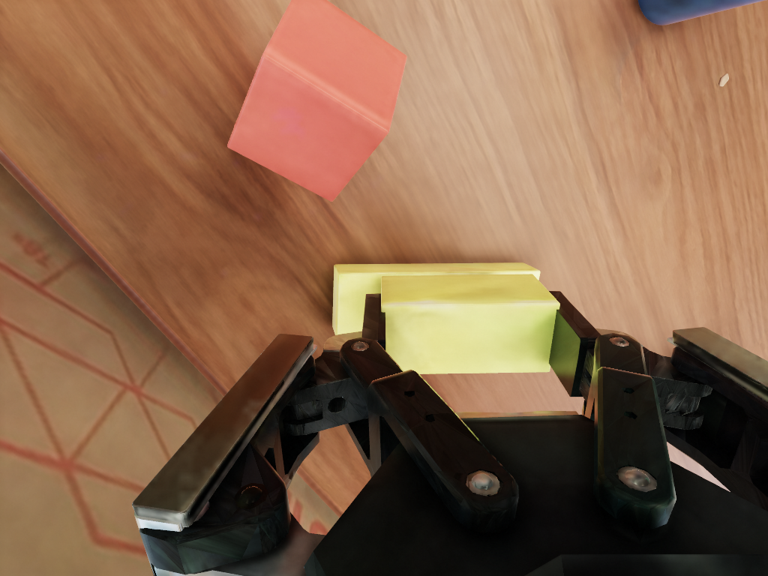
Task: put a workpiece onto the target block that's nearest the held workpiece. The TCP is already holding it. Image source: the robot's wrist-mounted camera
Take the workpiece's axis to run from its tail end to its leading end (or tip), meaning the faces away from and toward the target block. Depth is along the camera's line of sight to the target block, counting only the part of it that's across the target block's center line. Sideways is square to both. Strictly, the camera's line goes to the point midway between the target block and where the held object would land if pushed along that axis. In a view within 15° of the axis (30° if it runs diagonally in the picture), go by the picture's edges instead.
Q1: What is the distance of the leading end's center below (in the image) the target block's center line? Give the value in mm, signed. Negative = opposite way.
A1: -3.5

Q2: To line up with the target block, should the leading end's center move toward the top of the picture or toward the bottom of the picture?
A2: Down

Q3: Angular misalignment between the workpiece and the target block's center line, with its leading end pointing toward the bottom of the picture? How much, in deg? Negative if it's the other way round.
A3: -12

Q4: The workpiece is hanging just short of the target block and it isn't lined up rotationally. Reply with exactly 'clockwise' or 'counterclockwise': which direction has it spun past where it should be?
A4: counterclockwise

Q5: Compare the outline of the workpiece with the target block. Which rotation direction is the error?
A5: Counterclockwise

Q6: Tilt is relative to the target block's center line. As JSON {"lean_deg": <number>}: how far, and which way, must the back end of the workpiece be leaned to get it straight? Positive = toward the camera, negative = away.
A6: {"lean_deg": -8}

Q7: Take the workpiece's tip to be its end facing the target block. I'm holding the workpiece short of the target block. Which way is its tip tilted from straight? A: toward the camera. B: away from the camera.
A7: B

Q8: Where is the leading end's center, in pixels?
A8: (455, 305)

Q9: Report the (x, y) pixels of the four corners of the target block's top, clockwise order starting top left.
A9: (338, 273), (541, 270), (529, 331), (336, 341)

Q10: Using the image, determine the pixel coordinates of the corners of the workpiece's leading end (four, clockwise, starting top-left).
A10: (381, 275), (533, 273), (525, 334), (382, 336)

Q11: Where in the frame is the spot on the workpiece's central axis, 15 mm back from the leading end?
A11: (461, 323)

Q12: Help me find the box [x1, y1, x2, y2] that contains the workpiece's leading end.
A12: [381, 273, 533, 336]

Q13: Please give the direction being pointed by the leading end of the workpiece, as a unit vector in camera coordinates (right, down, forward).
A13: [0.00, -0.39, 0.92]

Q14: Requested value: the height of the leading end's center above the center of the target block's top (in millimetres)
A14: 8.6

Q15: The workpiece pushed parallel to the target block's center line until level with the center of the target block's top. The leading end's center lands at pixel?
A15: (447, 298)
